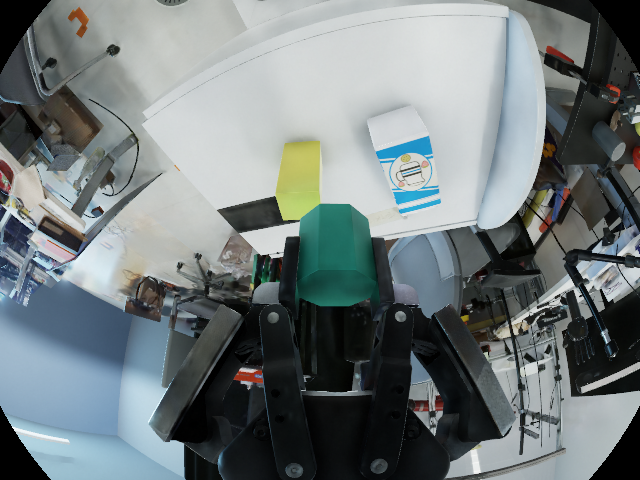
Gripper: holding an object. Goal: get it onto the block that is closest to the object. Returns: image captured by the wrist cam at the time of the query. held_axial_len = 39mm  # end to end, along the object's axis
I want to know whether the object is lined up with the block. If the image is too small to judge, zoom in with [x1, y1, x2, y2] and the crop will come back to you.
[180, 100, 430, 350]
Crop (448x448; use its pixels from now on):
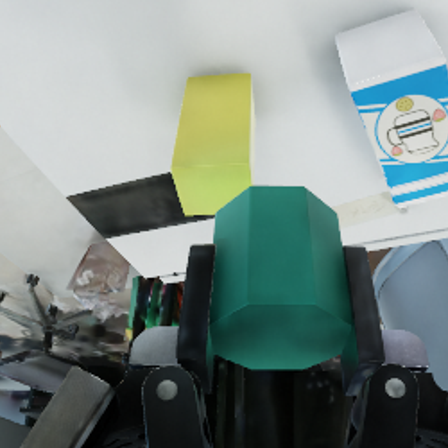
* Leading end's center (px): (276, 228)
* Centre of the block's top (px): (214, 192)
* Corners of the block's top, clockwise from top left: (168, 168), (250, 163), (255, 213), (183, 216)
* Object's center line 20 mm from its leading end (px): (278, 281)
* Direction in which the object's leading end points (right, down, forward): [0.01, -0.78, 0.62]

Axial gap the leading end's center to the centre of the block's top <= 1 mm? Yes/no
No
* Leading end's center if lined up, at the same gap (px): (209, 258)

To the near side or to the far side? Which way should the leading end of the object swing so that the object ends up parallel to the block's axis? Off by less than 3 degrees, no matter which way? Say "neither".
Near side

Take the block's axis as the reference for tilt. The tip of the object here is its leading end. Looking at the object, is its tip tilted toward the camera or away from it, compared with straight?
away

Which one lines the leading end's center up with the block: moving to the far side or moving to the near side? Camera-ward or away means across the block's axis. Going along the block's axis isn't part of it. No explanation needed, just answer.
Far side

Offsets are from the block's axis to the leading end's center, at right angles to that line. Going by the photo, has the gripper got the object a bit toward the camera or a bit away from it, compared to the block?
A bit toward the camera, 19 mm.
